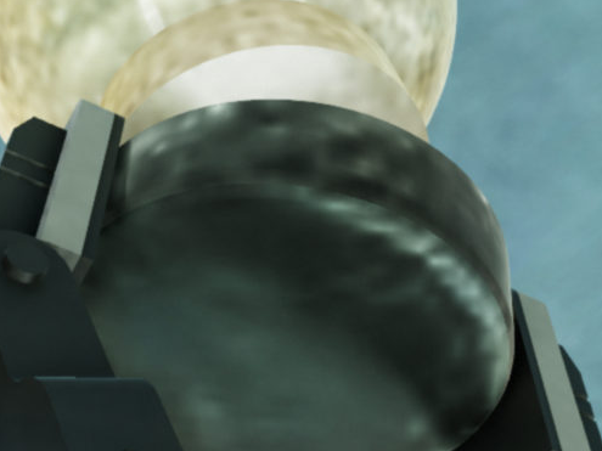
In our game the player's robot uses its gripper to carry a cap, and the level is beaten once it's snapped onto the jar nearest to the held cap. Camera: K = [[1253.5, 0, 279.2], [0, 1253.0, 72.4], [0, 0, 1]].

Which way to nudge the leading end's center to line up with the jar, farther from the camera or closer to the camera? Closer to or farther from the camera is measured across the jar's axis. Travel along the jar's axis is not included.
Closer
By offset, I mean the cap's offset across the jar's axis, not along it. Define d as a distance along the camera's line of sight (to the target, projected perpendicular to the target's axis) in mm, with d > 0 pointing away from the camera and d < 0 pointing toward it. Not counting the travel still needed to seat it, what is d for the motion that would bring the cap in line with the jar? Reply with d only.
-1
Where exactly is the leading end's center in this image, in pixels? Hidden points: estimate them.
[287, 269]
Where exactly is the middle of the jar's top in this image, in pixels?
[266, 186]
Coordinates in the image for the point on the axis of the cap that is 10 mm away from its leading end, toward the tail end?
[281, 320]
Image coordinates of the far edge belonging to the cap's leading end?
[327, 407]
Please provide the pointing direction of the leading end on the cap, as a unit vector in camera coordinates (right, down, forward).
[0.09, -0.60, 0.79]
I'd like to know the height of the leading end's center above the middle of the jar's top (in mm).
18
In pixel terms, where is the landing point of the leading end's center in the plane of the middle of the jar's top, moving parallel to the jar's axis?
[263, 190]
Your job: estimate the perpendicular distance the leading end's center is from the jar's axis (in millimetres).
1
